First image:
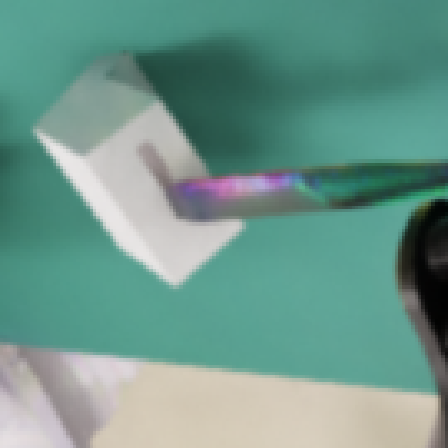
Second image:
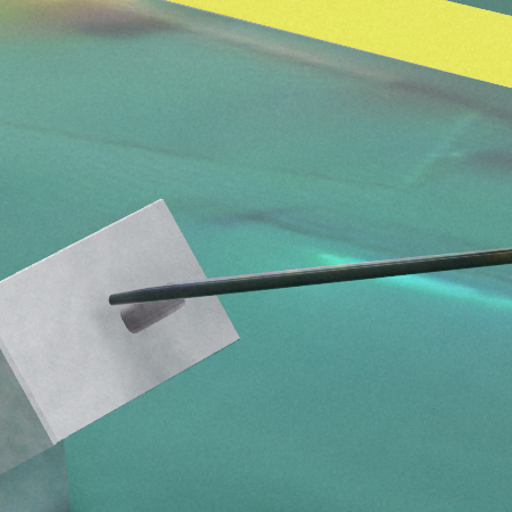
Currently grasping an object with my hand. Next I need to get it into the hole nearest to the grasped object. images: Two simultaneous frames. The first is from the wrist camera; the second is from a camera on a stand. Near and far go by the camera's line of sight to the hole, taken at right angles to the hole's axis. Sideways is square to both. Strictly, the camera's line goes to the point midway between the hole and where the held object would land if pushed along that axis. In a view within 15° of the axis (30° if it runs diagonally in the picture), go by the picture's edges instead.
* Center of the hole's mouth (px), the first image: [155, 164]
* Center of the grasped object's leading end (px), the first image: [172, 203]
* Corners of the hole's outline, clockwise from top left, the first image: [134, 149], [148, 138], [176, 180], [163, 190]
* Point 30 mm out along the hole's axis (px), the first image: [202, 188]
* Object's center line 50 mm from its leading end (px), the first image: [293, 191]
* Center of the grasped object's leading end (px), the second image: [126, 297]
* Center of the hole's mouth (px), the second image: [152, 307]
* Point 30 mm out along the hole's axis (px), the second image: [283, 234]
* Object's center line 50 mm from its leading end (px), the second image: [406, 267]
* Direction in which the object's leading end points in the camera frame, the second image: [-0.82, 0.08, 0.56]
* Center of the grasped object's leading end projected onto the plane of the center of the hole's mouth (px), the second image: [105, 309]
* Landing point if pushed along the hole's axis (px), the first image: [164, 198]
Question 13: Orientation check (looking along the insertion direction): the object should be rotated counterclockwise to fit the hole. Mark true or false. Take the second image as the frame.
True
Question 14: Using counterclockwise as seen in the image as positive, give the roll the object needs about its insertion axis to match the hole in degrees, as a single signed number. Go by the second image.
12
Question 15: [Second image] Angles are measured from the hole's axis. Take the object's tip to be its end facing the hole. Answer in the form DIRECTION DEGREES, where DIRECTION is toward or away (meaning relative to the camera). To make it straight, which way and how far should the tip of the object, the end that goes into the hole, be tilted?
away 5
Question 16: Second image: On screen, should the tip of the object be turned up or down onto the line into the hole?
down
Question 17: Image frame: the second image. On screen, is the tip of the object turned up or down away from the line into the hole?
up
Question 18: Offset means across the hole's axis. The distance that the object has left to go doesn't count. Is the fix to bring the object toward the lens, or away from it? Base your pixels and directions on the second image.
Away from the lens, 10 mm.
